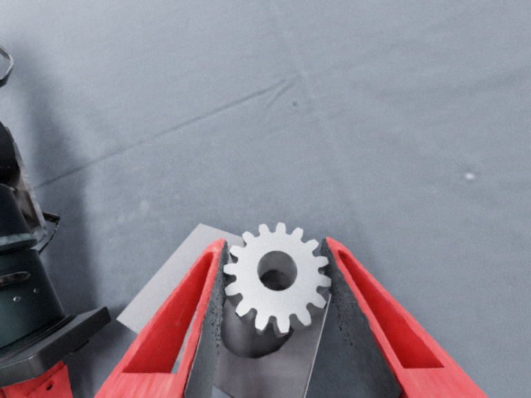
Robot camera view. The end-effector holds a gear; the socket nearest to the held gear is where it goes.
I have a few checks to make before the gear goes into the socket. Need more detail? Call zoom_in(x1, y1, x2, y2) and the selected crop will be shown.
zoom_in(190, 170, 400, 380)
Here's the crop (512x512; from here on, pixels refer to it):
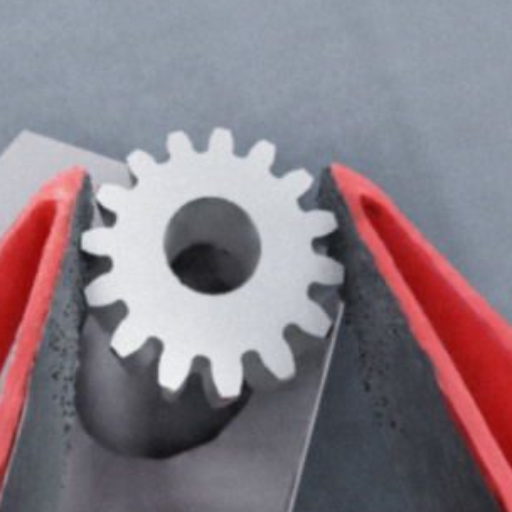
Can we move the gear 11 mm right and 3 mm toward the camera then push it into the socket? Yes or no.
No. That move goes the wrong way. Swing the gear's rear end 3.6 degrees left and 14.8 degrees away from the camera, pivoting on its leading end. Move the gear 11 mm left and 3 mm toward the camera. Then slide it straight in.
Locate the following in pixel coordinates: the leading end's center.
(204, 281)
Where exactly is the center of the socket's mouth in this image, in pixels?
(157, 329)
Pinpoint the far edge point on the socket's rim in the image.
(137, 236)
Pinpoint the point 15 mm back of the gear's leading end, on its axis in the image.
(208, 261)
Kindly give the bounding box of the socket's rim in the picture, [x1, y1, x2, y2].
[52, 233, 265, 459]
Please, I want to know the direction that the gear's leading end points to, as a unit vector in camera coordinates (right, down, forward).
[-0.02, 0.57, 0.82]
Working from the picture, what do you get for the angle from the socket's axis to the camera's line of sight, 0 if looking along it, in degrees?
23.5
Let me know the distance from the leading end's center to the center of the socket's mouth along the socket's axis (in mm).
7
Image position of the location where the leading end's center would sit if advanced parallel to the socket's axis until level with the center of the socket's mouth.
(207, 297)
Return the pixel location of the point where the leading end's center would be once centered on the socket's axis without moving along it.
(152, 313)
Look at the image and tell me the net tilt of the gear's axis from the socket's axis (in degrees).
15.2
